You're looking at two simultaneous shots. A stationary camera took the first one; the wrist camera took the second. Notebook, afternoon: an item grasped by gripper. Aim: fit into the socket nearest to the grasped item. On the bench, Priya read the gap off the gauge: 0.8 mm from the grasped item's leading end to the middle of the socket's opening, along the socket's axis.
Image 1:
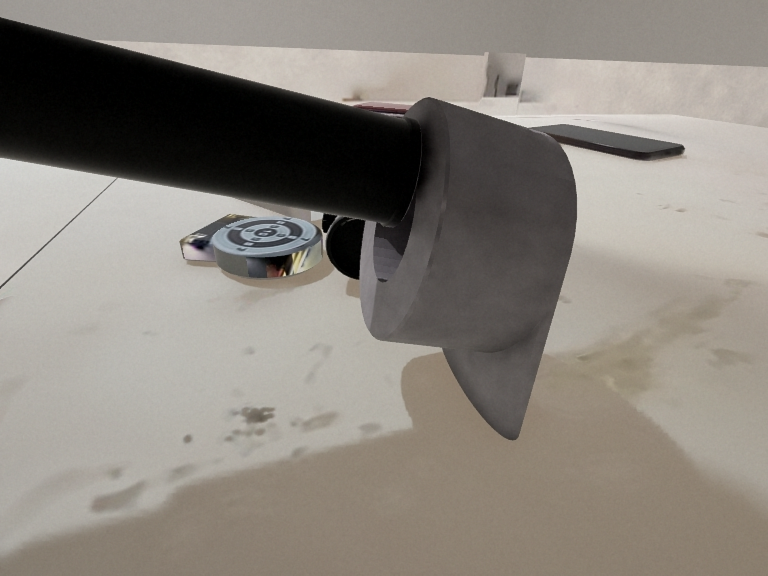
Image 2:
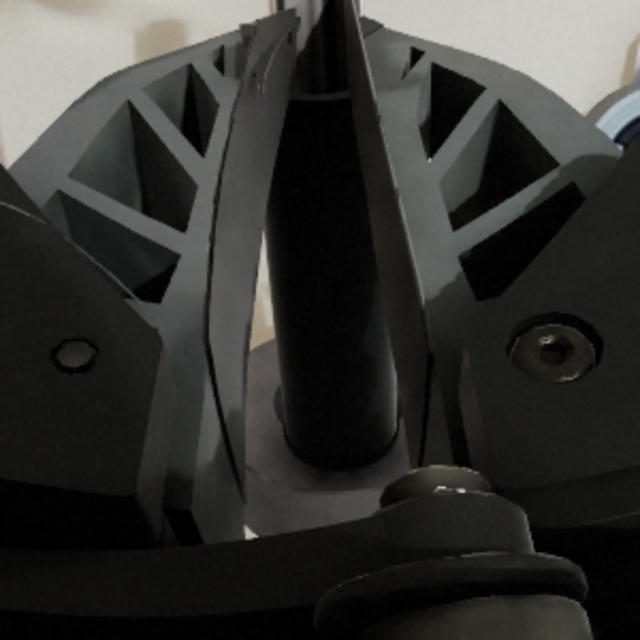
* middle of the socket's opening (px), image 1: [391, 222]
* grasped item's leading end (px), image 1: [402, 175]
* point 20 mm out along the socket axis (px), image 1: [305, 204]
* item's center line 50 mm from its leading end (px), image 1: [146, 121]
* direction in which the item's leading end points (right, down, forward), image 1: [0.95, 0.12, 0.28]
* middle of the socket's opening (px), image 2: [339, 399]
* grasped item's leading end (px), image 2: [341, 432]
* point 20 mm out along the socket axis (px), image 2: [336, 334]
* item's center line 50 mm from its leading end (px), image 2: [329, 239]
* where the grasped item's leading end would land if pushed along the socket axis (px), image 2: [341, 434]
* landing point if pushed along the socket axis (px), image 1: [405, 175]
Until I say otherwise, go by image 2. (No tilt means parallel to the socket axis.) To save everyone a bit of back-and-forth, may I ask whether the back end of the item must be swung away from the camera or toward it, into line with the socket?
Toward
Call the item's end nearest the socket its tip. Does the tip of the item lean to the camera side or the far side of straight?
It leans to the camera side, by 1.9°.
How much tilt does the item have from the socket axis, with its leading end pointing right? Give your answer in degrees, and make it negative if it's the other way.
0.2
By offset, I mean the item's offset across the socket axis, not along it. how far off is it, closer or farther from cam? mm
closer, 10.9 mm
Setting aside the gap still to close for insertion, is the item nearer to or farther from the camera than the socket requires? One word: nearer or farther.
nearer
